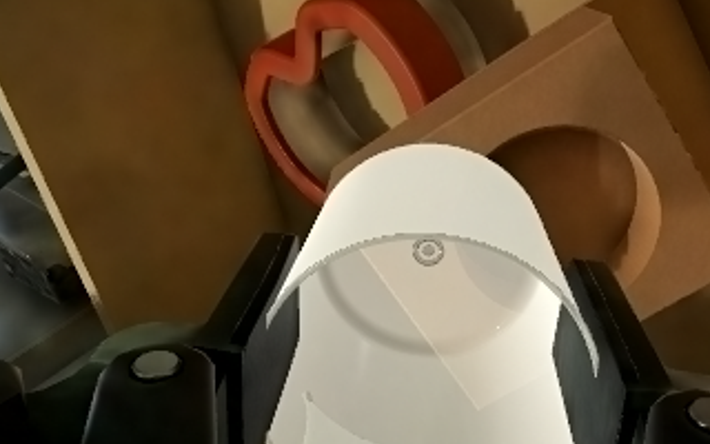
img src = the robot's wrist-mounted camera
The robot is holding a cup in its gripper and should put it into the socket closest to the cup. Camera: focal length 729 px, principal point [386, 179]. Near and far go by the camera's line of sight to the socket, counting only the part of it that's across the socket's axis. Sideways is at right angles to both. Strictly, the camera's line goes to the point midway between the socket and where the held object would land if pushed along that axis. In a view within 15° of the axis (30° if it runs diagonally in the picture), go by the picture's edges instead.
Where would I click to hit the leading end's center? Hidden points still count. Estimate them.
[428, 249]
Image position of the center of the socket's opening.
[556, 225]
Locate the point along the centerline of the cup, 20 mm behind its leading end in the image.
[426, 297]
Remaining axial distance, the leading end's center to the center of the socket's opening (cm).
2.39 cm
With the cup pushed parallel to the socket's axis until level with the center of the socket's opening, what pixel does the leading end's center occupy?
[423, 207]
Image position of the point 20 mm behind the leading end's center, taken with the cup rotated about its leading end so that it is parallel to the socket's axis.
[433, 296]
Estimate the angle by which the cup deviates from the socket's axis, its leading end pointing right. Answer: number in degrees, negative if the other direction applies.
3
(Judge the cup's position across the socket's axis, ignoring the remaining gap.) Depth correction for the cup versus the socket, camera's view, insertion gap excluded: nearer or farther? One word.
farther
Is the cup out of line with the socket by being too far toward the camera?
Yes
